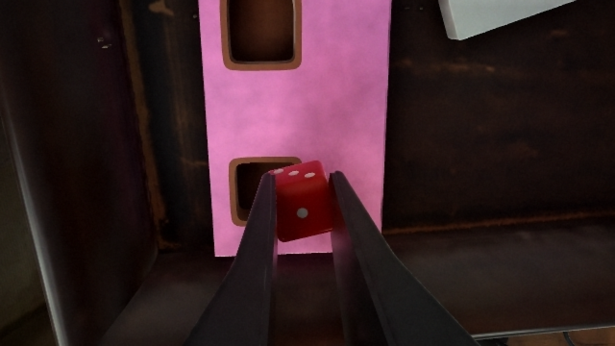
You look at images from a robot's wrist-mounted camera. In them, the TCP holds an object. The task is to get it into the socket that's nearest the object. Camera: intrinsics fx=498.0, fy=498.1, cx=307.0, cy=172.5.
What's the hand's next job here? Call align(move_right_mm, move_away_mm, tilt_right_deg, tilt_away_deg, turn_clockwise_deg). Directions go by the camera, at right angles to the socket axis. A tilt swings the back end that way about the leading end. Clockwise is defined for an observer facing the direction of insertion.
align(-8.8, 3.7, 1, -3, 13)
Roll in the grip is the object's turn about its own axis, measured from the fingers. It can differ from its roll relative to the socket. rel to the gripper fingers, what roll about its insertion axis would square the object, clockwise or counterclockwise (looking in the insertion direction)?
clockwise
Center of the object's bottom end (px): (298, 188)
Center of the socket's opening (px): (266, 192)
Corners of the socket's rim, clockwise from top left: (233, 163), (297, 161), (297, 219), (236, 221)
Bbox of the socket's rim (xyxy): [233, 161, 297, 221]
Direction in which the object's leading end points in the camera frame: [-0.07, -0.35, 0.93]
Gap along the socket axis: 10.0 mm
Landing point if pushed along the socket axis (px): (296, 176)
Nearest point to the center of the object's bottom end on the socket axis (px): (266, 204)
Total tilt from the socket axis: 3°
